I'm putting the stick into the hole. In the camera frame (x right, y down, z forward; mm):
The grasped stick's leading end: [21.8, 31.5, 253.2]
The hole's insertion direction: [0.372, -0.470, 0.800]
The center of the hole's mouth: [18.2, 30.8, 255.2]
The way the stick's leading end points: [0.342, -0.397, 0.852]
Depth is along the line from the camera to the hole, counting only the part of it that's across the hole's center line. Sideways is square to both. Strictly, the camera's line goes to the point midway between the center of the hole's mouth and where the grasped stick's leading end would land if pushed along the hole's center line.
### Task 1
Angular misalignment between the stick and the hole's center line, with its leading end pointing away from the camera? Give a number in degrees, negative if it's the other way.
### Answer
5.4
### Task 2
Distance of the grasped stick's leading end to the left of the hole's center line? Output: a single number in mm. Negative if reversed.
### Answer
-3.8
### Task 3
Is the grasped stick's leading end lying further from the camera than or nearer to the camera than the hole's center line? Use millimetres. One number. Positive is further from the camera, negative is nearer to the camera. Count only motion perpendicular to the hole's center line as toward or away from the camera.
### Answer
-1.8
